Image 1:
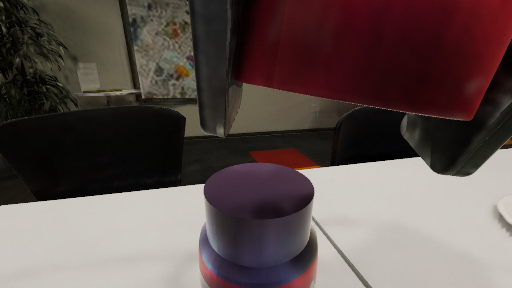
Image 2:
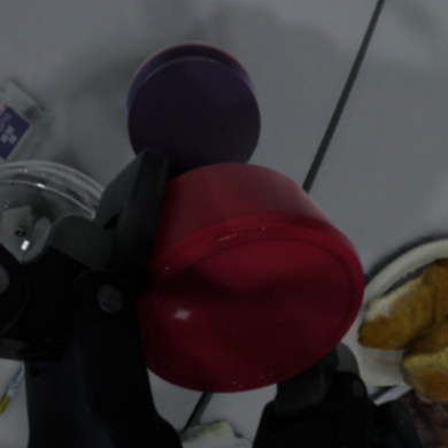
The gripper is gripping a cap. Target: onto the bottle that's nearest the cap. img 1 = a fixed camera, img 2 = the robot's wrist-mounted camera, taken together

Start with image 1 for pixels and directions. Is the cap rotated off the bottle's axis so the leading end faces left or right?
Left

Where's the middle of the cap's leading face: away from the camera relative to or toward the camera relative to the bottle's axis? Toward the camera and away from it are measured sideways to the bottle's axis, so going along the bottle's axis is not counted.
Toward

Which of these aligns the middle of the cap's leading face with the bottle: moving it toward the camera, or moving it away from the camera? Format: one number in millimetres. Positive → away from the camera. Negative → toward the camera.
13.6

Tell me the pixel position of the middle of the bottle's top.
[259, 184]

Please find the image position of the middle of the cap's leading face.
[334, 96]

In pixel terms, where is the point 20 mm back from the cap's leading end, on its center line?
[359, 6]

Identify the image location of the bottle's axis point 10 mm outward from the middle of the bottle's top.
[259, 160]

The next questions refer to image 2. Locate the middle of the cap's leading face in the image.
[224, 252]

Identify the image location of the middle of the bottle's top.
[194, 127]

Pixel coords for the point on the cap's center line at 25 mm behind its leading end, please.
[252, 317]

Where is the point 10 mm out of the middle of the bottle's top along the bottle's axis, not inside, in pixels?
[196, 135]

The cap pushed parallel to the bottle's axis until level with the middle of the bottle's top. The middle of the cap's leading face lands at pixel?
[212, 199]

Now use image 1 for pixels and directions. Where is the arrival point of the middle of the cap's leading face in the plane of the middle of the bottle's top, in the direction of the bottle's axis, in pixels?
[320, 212]

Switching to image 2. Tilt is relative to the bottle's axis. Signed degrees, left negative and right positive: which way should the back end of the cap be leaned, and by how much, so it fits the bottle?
-6°

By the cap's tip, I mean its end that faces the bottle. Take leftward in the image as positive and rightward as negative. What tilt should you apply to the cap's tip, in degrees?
-6°
